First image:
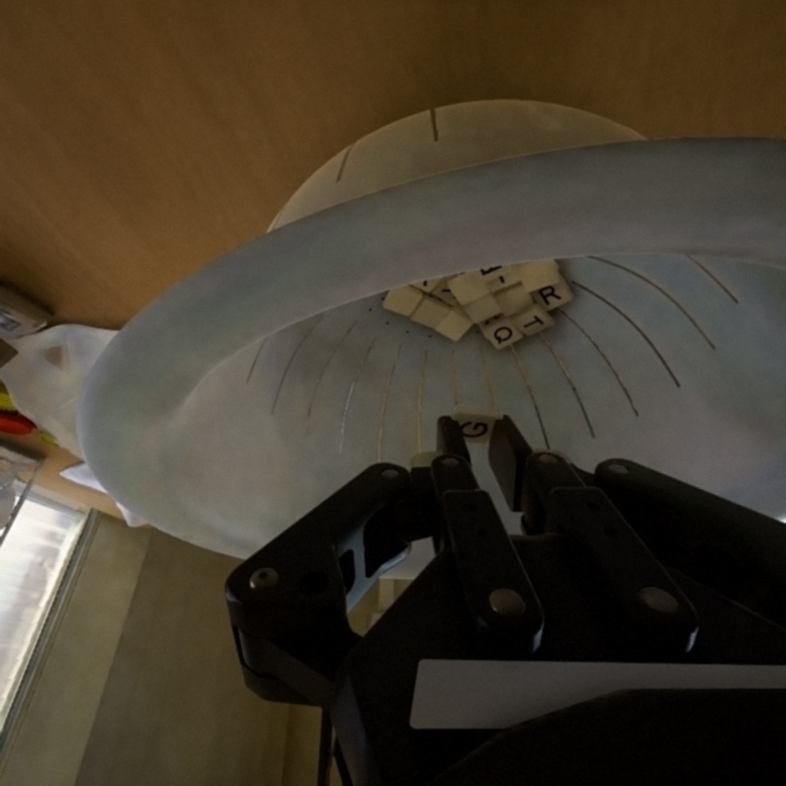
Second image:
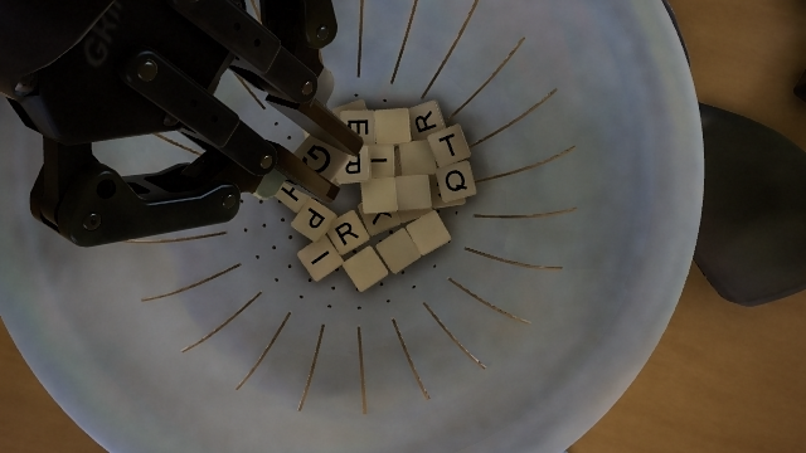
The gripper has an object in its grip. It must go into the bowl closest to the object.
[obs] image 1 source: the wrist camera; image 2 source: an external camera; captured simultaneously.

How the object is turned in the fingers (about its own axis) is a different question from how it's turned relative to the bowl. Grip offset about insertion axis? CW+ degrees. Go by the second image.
+12°
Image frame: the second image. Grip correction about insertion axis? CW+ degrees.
-12°
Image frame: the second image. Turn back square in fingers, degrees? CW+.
-12°
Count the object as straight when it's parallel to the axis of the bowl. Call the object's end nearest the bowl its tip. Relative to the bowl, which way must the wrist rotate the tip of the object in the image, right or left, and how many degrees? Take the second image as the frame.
Left, 5 degrees
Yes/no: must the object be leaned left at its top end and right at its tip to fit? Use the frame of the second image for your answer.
no
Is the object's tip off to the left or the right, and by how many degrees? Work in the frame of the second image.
The right, 5°
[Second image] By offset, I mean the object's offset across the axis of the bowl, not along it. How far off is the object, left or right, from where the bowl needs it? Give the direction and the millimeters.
12 mm left
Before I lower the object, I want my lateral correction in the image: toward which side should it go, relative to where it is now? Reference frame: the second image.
The right.
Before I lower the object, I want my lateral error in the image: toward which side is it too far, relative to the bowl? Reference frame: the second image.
The left.
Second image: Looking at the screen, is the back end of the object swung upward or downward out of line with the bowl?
upward
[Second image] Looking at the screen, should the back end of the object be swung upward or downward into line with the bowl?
downward
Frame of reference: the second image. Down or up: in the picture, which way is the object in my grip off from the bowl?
up
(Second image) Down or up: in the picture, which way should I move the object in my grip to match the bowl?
down
